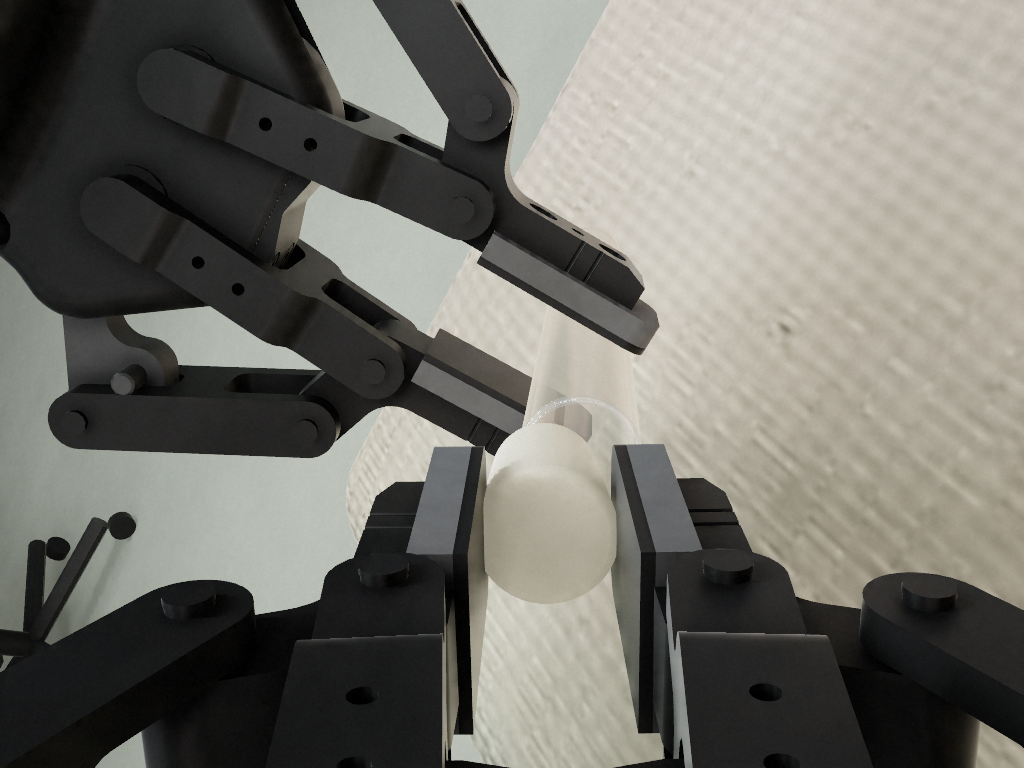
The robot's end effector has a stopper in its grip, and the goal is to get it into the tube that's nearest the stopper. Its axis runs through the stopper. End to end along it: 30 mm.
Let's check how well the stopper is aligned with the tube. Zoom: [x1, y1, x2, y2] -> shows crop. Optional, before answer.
[390, 290, 680, 580]
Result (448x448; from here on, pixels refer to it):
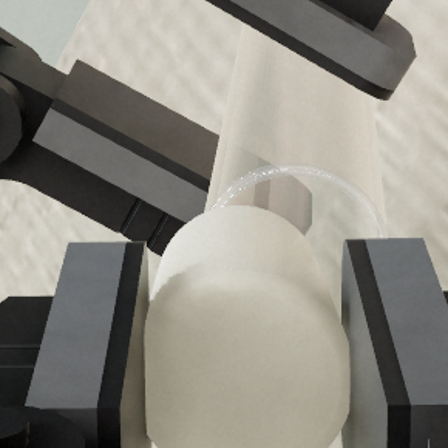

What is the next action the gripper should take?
Swing the stopper's rear end 3.1° left and 3.1° away from the camera, pivoting on its leading end. Move the stopper 5 mm right and 1 mm towards the camera. Then guide it straight in.

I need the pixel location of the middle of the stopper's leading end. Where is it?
(238, 280)

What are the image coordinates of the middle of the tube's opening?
(293, 258)

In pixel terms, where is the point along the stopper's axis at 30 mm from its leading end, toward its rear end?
(242, 384)

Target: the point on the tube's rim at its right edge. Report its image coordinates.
(378, 267)

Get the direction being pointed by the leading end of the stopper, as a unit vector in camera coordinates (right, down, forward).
[0.01, -0.22, 0.98]

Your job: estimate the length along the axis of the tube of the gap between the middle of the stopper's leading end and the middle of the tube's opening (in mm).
7 mm

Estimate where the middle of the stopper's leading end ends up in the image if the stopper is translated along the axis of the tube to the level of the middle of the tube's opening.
(241, 258)
